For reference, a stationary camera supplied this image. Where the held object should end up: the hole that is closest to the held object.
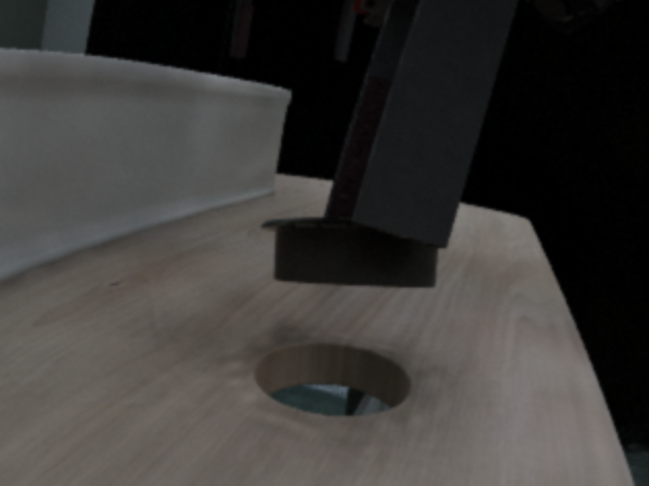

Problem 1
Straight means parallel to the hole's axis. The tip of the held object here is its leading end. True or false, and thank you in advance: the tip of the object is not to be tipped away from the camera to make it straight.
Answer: False
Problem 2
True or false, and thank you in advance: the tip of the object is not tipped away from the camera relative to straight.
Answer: True
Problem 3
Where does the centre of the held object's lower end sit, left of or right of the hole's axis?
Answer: Right
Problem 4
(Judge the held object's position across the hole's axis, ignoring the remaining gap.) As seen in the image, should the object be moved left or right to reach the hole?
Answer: Left
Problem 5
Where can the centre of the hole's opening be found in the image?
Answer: [332, 373]
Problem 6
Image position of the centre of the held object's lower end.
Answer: [354, 281]
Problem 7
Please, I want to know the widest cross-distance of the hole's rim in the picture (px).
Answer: 157 px
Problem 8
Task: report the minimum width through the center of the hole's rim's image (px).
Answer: 72 px
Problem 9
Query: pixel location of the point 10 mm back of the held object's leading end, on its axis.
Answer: [356, 243]
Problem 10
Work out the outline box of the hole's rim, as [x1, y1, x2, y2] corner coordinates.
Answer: [254, 341, 410, 415]
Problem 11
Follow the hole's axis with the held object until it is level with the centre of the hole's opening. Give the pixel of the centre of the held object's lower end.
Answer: [342, 374]
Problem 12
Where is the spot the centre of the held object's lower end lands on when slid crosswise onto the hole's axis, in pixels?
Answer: [343, 280]
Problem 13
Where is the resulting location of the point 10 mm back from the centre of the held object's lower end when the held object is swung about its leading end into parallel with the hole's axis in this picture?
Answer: [359, 245]
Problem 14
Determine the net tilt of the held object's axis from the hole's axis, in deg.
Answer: 15°
